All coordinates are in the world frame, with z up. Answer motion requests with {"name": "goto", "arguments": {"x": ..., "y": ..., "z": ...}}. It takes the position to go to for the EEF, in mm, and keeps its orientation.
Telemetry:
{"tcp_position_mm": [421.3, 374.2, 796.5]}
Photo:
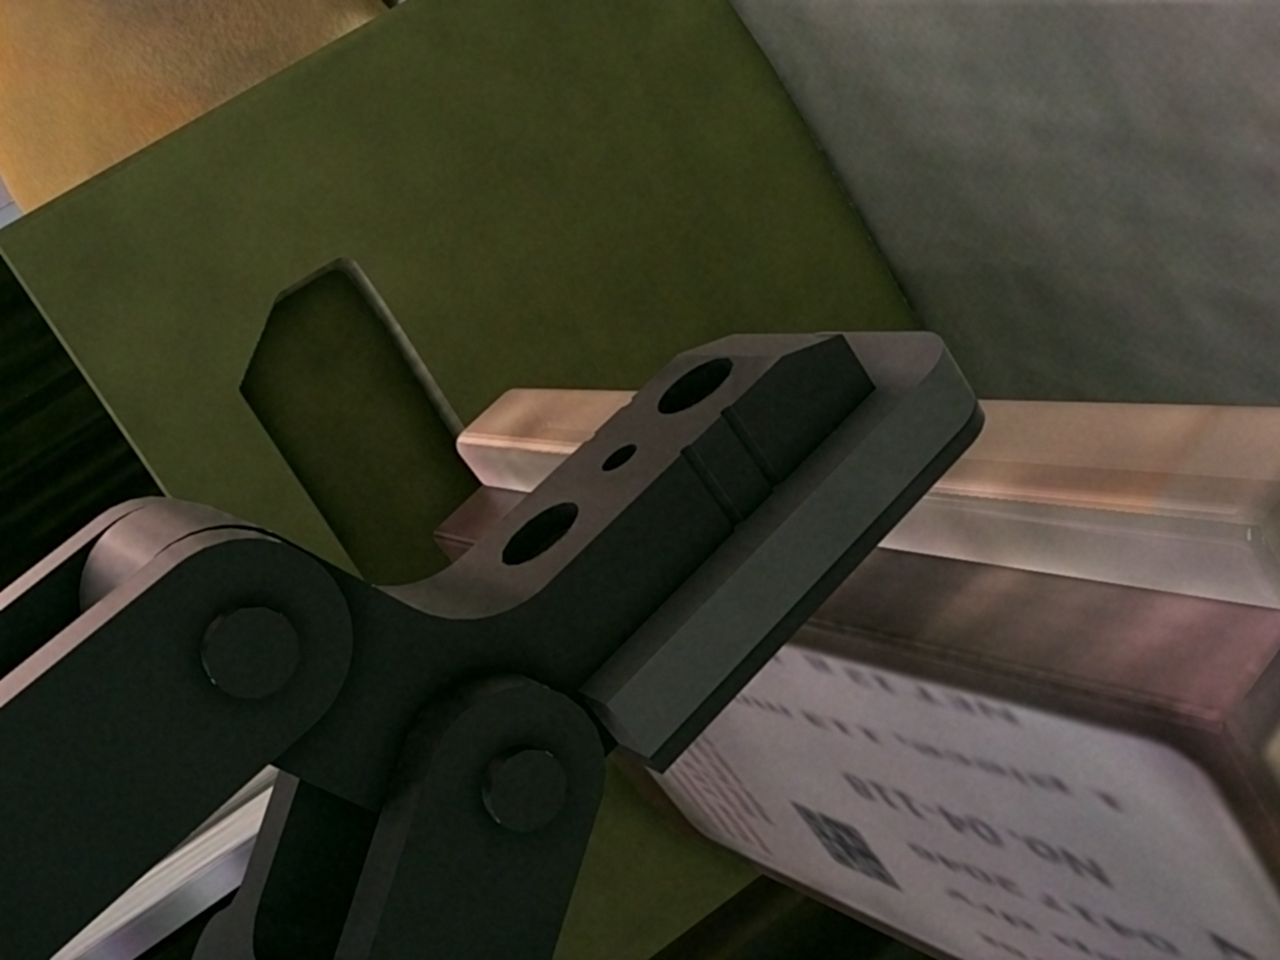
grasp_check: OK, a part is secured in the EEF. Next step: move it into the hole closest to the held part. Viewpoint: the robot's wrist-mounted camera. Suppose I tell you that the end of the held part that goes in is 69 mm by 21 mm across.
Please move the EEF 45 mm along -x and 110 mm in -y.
{"name": "goto", "arguments": {"x": 376.3, "y": 264.2, "z": 796.5}}
